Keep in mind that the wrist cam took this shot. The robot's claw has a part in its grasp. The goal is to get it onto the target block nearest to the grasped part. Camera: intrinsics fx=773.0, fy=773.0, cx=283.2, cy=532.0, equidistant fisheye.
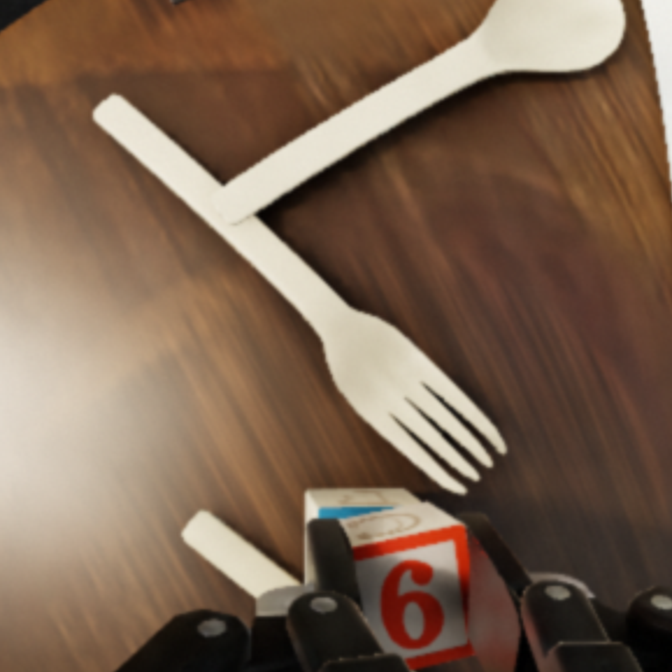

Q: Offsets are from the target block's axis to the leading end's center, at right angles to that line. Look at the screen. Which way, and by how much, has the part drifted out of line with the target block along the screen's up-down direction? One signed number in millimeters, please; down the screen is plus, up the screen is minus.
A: +1.0 mm
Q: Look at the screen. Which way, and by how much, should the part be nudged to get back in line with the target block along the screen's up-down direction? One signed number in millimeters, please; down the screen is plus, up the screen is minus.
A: -1.0 mm
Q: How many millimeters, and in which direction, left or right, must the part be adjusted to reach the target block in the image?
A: 1.5 mm, left
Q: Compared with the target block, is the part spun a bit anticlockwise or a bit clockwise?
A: anticlockwise
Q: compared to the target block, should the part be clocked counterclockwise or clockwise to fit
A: clockwise
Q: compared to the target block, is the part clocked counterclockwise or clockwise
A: counterclockwise
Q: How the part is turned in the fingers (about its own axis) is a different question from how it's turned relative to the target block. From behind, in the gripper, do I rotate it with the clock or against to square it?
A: with
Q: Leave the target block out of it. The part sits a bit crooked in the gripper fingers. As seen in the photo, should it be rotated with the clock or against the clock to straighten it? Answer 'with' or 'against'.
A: with
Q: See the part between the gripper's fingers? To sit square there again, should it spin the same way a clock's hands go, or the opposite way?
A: It should spin the same way as a clock's hands, by 10°.
